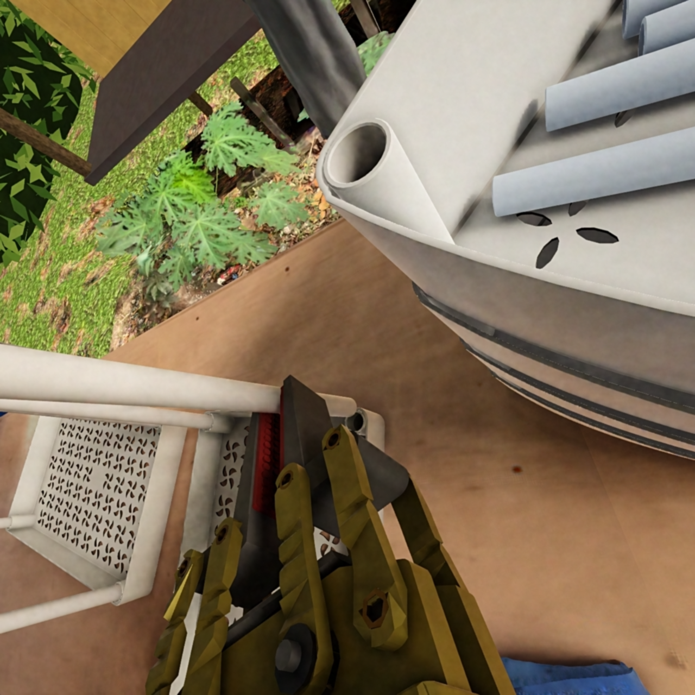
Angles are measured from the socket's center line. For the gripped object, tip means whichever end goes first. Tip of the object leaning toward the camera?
No

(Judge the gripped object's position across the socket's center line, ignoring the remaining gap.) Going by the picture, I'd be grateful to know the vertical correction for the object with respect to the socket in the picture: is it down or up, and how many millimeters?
Down, 8 mm

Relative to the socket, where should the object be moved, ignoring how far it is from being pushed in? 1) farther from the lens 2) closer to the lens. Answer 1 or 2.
1

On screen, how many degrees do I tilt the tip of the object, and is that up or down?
4°, down

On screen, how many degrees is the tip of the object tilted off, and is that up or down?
4°, up
